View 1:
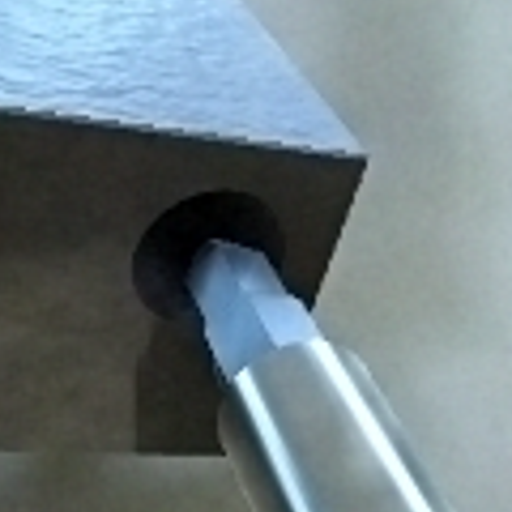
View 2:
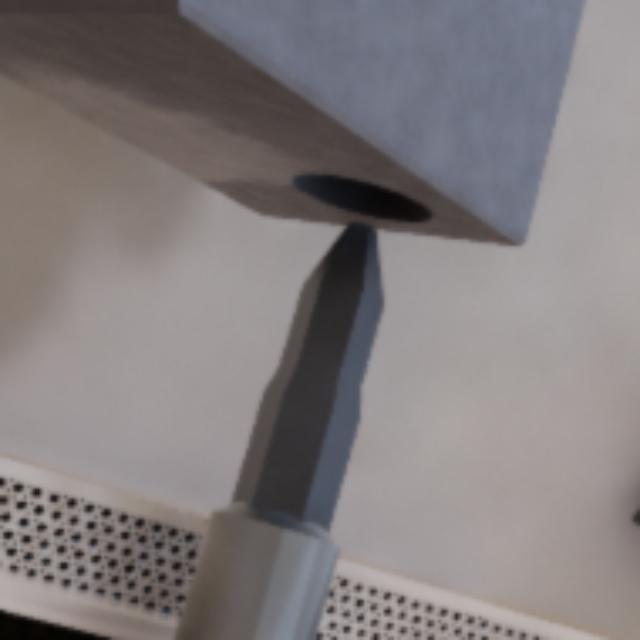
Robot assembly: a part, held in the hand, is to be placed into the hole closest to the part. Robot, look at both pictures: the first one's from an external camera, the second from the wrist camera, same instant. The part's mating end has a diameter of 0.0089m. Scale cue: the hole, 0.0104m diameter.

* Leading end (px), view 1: (211, 251)
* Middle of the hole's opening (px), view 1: (210, 257)
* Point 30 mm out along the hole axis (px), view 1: (366, 502)
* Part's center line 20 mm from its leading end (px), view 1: (288, 395)
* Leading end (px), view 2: (362, 227)
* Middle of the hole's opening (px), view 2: (361, 198)
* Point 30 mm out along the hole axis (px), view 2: (249, 614)
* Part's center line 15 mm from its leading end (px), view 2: (303, 433)
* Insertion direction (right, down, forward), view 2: [0.26, -0.95, 0.15]
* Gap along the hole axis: 2 mm
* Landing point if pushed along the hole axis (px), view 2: (371, 195)
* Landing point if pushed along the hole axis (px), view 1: (201, 235)
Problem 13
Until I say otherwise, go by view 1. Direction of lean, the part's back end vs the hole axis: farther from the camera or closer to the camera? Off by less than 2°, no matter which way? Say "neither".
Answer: Closer
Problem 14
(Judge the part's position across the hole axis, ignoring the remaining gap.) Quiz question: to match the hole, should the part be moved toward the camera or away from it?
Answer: Away from it
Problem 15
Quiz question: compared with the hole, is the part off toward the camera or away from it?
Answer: Toward it
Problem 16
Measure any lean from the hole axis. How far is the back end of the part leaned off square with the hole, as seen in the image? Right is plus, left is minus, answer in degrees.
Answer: -2°
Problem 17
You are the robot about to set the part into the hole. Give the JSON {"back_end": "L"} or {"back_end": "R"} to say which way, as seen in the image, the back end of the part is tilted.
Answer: {"back_end": "L"}
